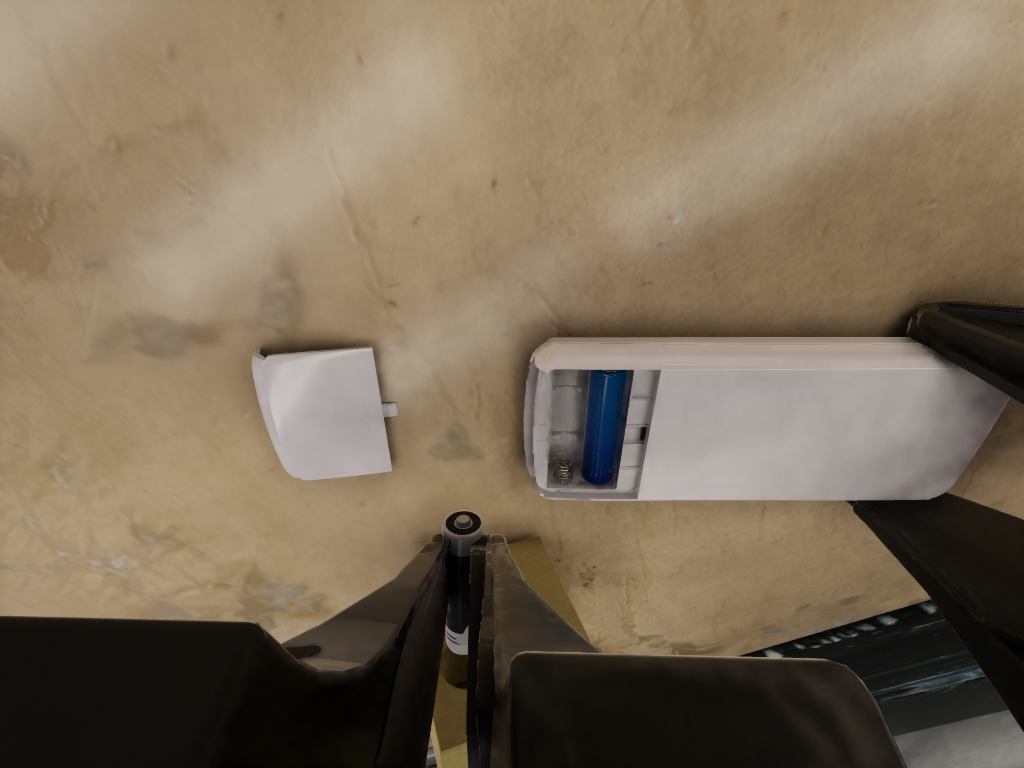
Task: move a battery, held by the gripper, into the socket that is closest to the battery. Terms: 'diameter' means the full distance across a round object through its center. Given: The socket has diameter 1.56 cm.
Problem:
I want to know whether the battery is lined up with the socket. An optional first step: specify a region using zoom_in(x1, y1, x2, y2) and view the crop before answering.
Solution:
zoom_in(310, 470, 590, 750)
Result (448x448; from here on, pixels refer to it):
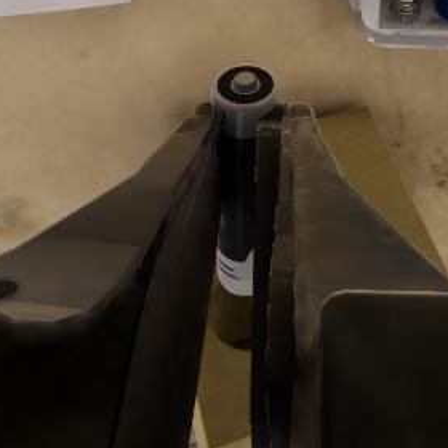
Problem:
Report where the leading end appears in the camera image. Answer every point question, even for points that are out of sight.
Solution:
(246, 271)
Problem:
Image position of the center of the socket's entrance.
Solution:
(249, 308)
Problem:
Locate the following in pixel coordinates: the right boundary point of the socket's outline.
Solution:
(290, 304)
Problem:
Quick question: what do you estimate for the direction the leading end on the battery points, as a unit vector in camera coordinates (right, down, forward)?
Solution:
[-0.03, 0.89, 0.45]
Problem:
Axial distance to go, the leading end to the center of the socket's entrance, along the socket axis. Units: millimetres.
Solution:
17.4 mm
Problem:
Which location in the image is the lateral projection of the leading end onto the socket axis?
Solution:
(247, 256)
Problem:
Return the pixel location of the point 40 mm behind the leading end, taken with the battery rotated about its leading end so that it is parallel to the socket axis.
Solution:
(242, 123)
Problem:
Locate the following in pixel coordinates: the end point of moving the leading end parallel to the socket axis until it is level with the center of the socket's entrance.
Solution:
(248, 323)
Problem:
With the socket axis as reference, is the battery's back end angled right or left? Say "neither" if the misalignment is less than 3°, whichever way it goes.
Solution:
neither
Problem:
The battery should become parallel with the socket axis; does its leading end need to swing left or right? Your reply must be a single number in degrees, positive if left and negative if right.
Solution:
-0.9
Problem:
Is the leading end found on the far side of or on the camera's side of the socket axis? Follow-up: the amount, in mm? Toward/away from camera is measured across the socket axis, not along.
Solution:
camera's side, 2.9 mm
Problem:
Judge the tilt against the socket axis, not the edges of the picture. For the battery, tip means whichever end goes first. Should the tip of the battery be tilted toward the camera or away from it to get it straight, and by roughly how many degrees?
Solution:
Away from the camera, 8.1°
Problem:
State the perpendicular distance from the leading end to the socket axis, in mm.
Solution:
2.9 mm
